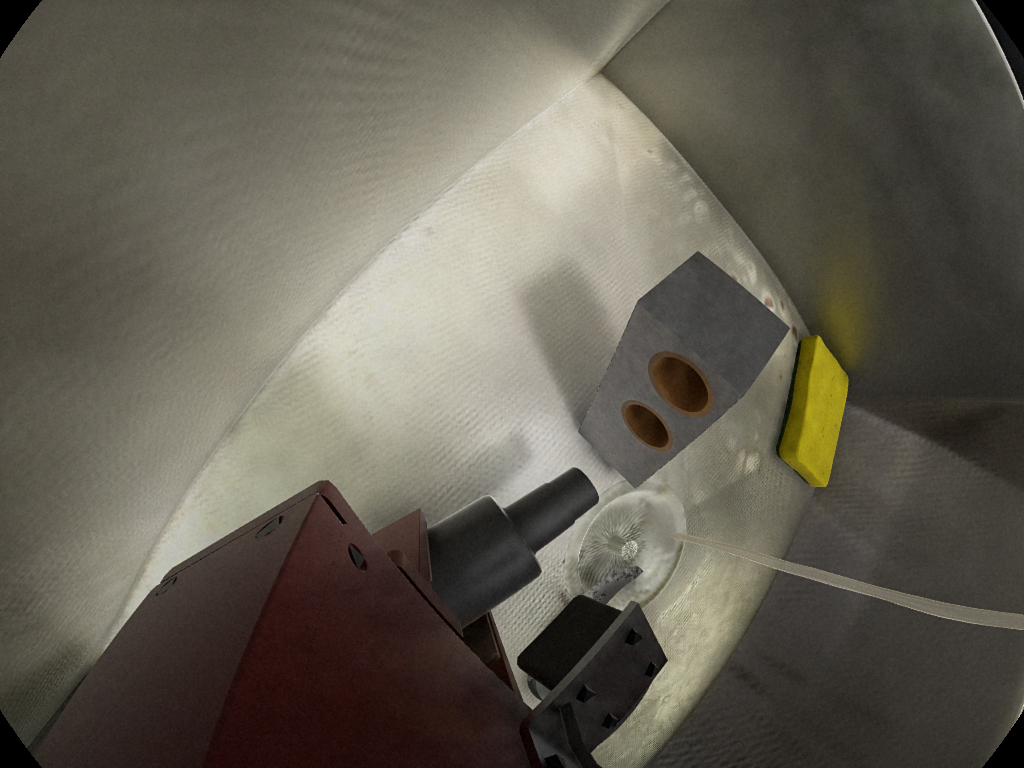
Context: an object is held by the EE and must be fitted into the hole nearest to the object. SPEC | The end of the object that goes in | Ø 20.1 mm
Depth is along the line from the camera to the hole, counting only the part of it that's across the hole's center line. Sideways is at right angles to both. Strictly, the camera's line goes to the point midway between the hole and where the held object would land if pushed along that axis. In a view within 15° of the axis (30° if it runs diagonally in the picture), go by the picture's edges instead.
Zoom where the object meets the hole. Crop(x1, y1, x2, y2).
crop(350, 320, 710, 680)
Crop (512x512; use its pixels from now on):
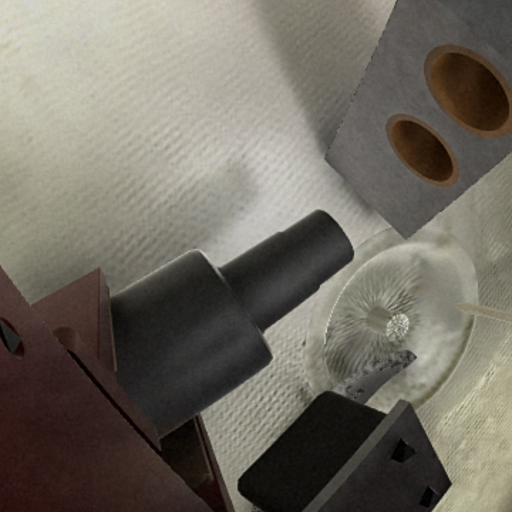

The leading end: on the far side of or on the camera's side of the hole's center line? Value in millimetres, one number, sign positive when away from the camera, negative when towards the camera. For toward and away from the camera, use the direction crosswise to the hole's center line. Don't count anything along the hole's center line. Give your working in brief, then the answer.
Leading end at [336, 233], hole at [421, 151]
Gap along the axis ≈ 31.7 mm
Pushed straight in, it lands at [409, 160]
Its miss has a component of 14.3 px away from the camera
Scale that way ≈ 1.69 px/mm
Offset = 14.3 / 1.69 = 8.5 mm
Answer: 8.5

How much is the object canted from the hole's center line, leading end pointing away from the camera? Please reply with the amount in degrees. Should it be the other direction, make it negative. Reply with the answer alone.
-4

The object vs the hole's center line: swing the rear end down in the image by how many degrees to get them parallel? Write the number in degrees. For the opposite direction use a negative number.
8

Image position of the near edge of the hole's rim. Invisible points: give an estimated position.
[435, 136]

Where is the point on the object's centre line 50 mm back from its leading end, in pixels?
[181, 338]

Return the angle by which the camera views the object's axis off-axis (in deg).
76°

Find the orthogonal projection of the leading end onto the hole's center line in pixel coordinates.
[345, 228]

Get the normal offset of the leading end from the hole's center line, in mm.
8.5 mm
